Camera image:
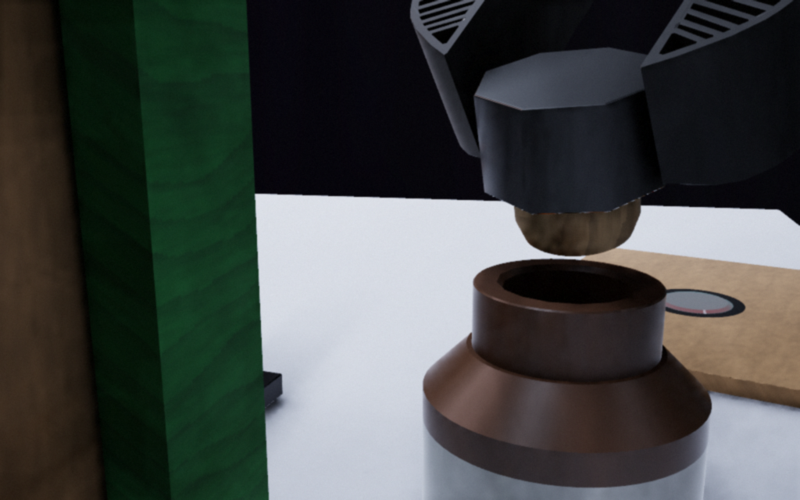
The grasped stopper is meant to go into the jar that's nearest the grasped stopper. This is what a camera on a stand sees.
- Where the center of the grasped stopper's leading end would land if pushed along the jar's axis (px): (575, 277)
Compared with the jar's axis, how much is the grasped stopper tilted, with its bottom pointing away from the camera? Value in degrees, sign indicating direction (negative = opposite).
15
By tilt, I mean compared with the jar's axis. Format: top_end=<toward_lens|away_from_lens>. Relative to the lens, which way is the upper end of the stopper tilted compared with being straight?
top_end=toward_lens
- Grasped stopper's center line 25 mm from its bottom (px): (570, 98)
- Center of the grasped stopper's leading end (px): (578, 231)
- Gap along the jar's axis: 9 mm
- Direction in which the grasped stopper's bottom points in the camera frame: [0.15, 0.87, 0.46]
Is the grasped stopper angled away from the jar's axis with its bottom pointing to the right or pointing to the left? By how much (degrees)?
Right, 5°
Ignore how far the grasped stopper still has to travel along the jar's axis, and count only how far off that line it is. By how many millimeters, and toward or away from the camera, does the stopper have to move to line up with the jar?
3 mm toward the camera.
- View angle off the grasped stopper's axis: 62°
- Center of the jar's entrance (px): (568, 282)
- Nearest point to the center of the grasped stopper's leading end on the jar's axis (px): (570, 234)
